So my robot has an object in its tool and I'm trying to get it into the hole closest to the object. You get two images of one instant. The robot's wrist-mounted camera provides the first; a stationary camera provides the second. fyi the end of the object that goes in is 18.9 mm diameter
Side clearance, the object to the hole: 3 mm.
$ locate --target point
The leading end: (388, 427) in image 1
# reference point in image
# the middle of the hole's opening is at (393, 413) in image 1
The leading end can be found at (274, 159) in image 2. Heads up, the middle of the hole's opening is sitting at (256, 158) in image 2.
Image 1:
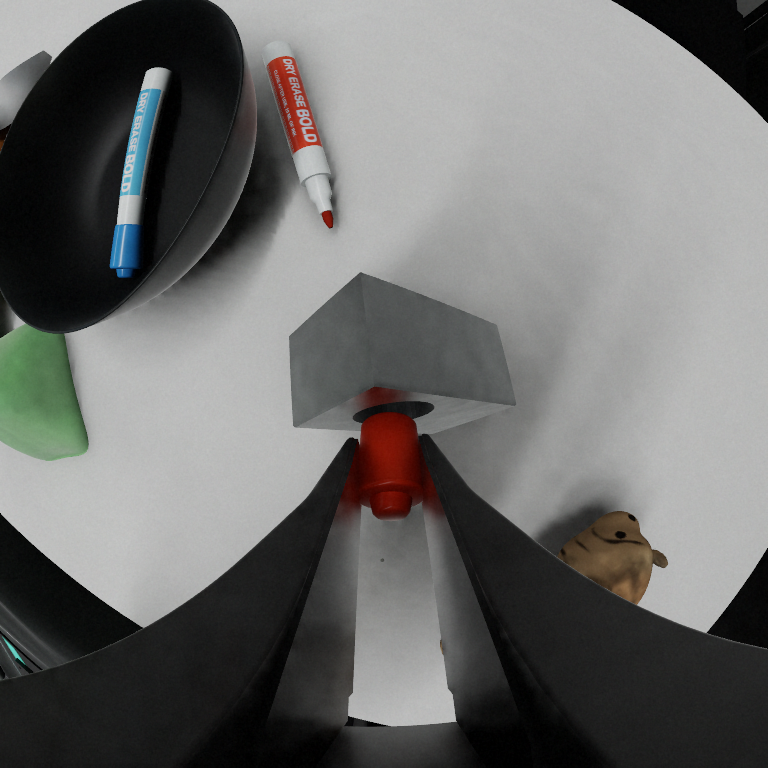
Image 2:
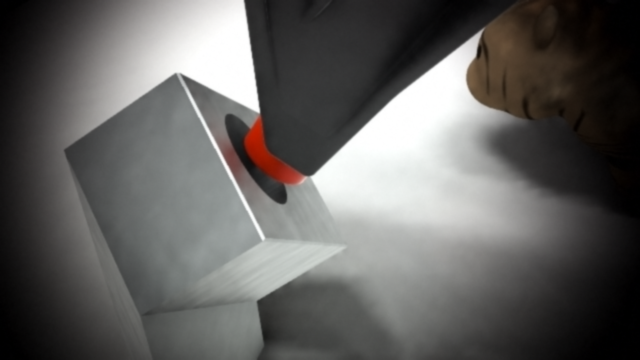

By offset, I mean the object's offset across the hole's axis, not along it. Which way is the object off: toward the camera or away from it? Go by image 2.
Toward the camera, 1 mm.

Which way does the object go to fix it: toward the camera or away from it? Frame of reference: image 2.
Away from the camera, 1 mm.

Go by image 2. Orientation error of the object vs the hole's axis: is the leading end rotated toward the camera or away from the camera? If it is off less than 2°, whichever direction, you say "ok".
away

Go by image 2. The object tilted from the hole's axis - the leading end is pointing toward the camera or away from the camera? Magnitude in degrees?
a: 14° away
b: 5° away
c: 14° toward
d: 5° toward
a

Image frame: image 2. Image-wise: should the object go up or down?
Up

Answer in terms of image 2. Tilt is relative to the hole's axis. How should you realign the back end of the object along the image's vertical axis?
Tilt it down

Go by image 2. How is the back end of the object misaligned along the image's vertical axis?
Tilted up

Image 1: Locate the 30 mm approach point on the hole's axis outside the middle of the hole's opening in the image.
(407, 513)

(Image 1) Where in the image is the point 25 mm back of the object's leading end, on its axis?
(391, 504)

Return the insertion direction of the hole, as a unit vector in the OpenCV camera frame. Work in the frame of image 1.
[-0.13, -0.94, 0.32]

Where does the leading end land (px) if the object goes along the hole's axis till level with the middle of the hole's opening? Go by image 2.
(261, 167)

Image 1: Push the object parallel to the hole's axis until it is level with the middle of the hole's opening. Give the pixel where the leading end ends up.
(387, 415)
